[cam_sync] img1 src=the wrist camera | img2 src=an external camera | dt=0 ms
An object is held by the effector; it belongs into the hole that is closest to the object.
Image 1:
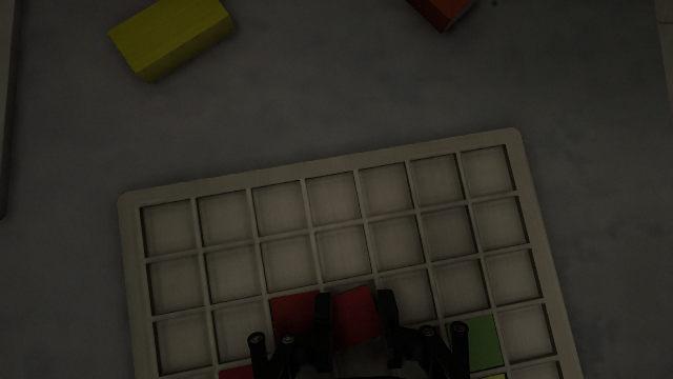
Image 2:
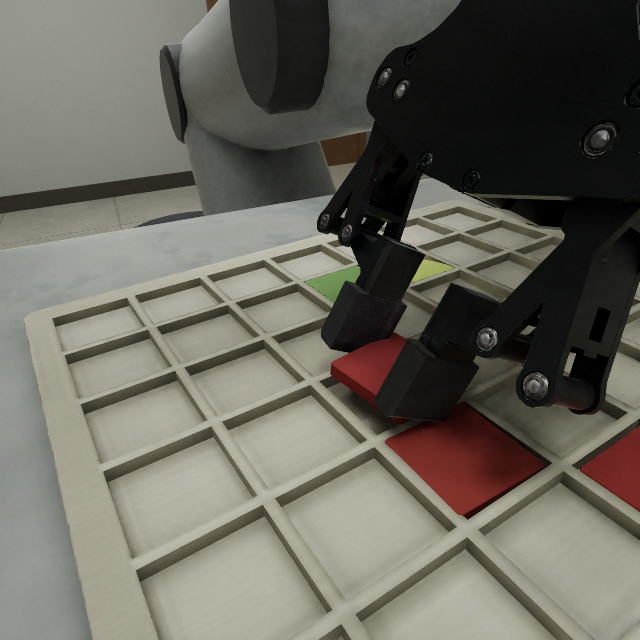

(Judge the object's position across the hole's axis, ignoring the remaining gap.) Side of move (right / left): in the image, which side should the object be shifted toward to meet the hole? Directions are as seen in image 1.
Right

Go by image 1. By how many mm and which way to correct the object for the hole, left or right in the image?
1.4 mm right

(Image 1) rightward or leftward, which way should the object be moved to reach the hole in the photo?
rightward

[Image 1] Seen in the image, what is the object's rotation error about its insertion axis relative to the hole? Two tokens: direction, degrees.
anticlockwise 9

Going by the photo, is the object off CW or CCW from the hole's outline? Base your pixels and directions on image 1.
It's off 9° CCW.

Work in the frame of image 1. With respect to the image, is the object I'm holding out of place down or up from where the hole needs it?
down

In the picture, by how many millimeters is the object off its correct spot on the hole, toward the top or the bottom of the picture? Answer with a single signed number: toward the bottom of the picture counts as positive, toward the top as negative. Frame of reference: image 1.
+2.3 mm

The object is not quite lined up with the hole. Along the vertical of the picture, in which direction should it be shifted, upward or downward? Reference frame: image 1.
Upward

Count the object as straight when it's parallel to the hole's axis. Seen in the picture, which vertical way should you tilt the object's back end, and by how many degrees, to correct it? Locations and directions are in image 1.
Up, 5°

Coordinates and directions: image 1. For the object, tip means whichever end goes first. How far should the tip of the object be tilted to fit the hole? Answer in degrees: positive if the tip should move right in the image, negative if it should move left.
-3°
